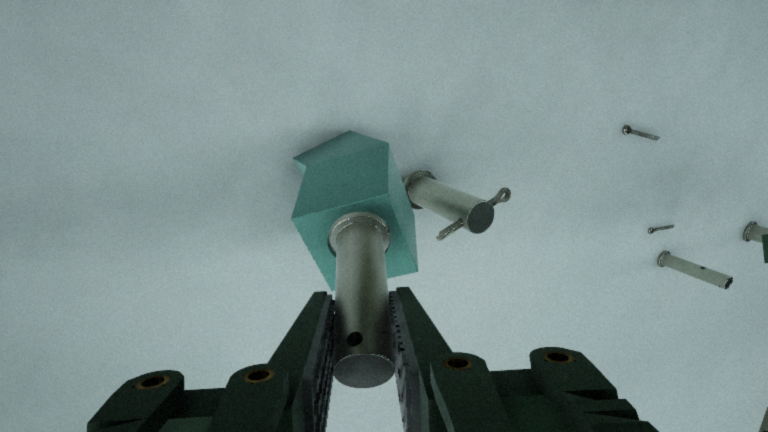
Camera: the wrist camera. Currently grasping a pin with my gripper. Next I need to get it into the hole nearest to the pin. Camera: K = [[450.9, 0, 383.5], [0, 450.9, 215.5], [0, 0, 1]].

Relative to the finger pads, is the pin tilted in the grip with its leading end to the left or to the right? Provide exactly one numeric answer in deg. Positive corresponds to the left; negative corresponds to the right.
0
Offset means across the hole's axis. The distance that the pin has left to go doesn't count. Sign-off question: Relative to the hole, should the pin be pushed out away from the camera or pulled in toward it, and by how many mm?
Out away from the camera, 12.7 mm
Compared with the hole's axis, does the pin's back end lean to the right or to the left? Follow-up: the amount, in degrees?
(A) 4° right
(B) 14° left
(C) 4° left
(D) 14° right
A
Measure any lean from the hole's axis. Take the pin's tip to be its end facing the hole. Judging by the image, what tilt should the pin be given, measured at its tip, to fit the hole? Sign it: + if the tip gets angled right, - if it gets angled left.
4°
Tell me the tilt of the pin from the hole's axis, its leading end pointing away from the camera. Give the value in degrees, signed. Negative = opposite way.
-1
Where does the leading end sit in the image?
[359, 235]
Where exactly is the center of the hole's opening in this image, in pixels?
[358, 243]
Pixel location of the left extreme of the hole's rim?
[327, 240]
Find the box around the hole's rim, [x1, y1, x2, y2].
[327, 218, 388, 265]
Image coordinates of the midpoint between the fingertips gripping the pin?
[363, 323]
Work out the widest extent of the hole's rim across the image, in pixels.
61
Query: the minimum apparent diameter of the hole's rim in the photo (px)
47
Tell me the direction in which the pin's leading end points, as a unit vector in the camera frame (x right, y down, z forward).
[-0.06, -0.61, 0.79]
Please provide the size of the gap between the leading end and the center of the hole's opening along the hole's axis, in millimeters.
9.5
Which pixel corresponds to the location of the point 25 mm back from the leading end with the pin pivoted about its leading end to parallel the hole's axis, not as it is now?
[356, 276]
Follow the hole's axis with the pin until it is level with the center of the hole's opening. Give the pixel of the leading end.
[361, 221]
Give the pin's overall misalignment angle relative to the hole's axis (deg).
5
